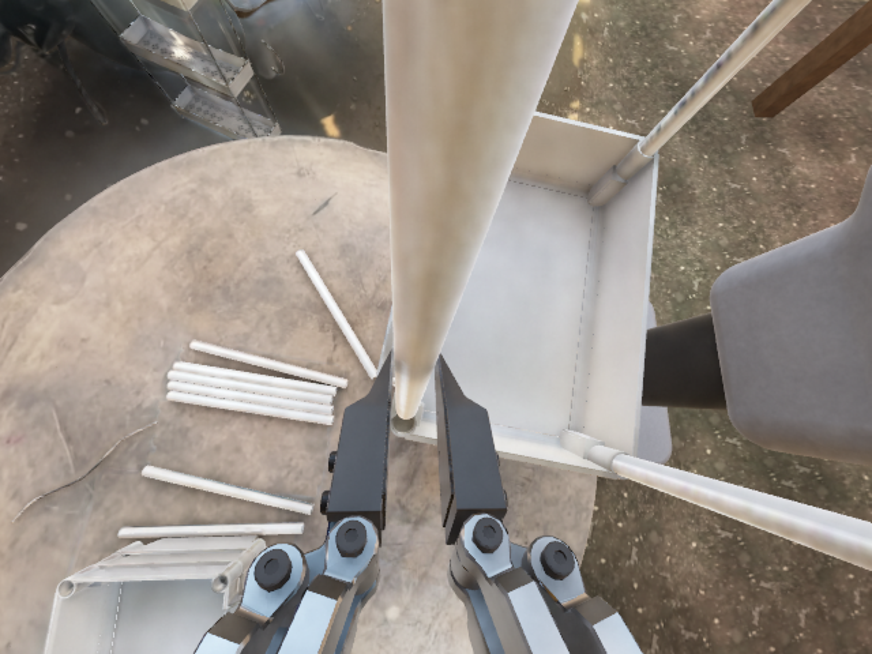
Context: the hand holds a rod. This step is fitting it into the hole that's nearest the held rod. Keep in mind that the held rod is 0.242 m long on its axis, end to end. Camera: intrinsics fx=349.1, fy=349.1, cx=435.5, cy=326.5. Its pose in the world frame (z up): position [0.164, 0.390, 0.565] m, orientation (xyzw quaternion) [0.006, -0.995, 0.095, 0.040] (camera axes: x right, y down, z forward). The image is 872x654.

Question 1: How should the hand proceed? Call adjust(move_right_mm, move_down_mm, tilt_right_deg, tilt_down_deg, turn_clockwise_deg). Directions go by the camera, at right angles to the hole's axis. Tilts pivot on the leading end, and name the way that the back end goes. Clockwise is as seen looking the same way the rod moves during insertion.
adjust(-2.2, 9.7, -1, 10, 0)
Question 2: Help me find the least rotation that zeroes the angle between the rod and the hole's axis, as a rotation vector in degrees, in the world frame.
[-10, 1, 0]
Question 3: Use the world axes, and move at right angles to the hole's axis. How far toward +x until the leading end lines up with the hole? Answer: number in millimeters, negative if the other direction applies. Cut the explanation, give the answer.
+2.2
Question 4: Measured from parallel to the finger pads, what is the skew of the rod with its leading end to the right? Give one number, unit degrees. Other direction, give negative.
0
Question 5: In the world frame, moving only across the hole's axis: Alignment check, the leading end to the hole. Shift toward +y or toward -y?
+y
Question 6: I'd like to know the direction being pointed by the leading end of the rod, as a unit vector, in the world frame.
[0.02, 0.18, -0.98]
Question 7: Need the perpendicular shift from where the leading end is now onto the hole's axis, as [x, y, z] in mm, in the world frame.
[2.2, 9.7, 0.0]
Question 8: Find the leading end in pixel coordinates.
(406, 408)
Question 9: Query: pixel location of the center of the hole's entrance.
(403, 423)
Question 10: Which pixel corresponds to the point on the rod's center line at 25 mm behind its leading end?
(407, 402)
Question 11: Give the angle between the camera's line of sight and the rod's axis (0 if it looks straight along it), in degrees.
8
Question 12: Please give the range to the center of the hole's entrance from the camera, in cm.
24.2 cm
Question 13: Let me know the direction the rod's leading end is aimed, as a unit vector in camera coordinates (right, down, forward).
[-0.10, 0.36, 0.93]
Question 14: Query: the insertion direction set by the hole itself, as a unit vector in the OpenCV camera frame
[-0.08, 0.19, 0.98]
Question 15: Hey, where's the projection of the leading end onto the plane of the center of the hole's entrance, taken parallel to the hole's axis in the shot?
(406, 408)
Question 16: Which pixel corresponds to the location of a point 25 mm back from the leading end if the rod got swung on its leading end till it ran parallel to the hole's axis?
(406, 410)
